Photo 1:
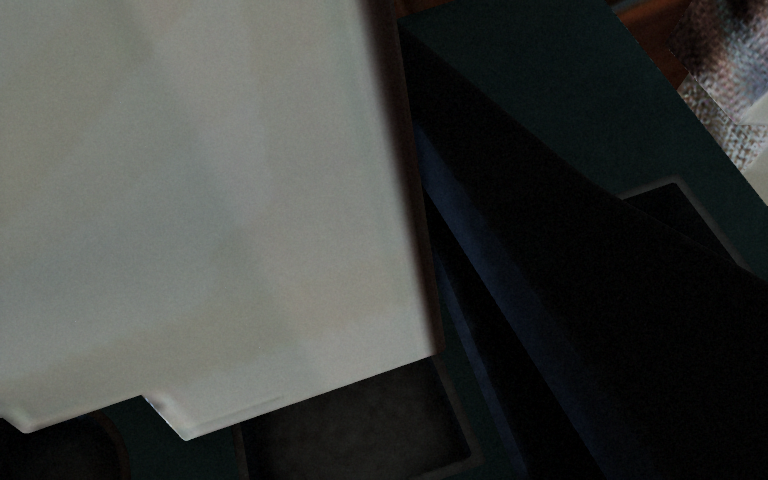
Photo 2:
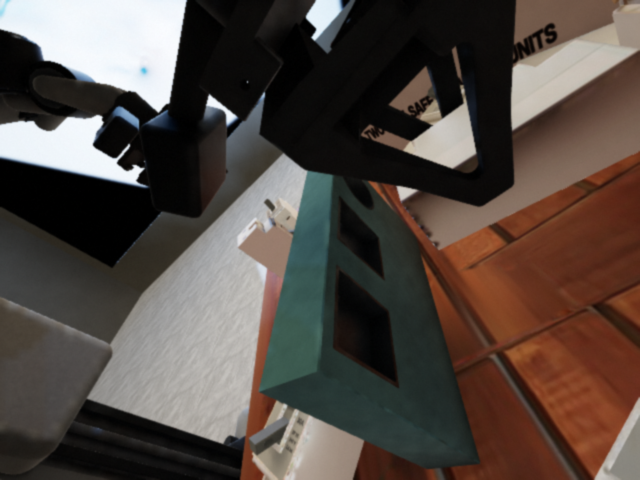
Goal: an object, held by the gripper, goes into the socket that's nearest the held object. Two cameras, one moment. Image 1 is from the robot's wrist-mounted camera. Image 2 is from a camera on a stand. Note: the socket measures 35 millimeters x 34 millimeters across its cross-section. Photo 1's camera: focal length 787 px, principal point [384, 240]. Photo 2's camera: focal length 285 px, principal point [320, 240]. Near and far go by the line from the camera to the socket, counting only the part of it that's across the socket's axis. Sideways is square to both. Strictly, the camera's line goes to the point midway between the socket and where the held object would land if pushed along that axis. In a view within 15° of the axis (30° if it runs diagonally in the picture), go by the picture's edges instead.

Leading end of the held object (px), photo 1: [287, 288]
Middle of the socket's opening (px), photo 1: [336, 392]
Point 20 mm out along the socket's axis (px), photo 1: [310, 335]
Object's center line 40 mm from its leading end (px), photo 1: [185, 63]
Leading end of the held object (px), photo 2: [413, 209]
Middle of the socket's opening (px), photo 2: [361, 237]
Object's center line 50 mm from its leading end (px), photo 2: [523, 144]
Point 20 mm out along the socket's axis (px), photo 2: [393, 218]
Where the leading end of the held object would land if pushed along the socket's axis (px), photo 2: [363, 238]
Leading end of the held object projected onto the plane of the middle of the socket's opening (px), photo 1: [331, 384]
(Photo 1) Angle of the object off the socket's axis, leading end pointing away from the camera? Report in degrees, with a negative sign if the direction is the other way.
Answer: 0
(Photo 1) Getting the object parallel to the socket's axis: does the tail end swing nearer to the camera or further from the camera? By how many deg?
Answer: 0°
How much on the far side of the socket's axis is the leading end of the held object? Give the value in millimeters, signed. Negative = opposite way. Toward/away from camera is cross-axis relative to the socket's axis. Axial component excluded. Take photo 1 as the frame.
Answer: 2
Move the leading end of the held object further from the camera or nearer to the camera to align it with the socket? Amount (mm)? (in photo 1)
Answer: Nearer, 2 mm
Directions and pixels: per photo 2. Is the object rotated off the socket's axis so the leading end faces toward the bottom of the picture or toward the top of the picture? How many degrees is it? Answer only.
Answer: 0°
